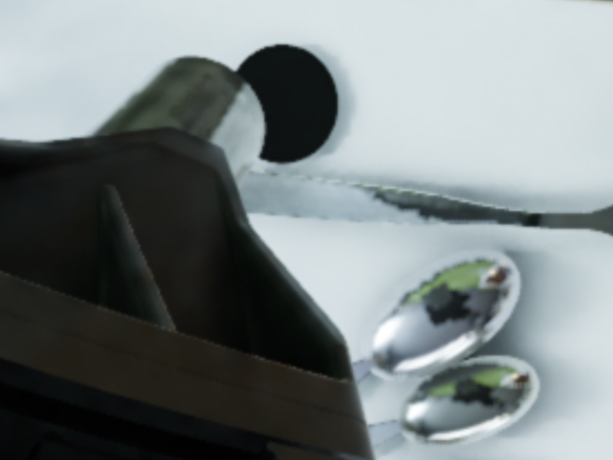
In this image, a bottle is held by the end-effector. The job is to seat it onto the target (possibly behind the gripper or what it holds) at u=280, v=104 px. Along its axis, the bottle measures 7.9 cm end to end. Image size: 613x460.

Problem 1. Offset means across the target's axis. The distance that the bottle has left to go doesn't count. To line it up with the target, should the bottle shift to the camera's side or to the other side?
the camera's side

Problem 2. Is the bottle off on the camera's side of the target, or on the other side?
the other side

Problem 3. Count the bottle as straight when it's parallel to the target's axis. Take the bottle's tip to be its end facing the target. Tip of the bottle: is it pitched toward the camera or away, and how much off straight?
Away, 8°

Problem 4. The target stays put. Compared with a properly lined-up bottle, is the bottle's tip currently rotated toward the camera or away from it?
The tip is rotated 8° away from the camera.

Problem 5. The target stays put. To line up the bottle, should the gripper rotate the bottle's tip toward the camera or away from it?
Rotate the tip 8° toward the camera.

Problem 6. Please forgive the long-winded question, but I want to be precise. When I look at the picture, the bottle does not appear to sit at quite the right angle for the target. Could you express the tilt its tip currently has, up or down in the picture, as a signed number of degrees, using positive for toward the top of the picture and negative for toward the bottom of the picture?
+20°

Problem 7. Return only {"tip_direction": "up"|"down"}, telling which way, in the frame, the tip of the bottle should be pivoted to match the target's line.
{"tip_direction": "down"}

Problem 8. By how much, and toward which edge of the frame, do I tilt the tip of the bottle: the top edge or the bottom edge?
20° toward the bottom edge

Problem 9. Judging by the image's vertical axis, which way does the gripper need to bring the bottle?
Up

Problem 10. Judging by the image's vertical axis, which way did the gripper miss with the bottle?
Down
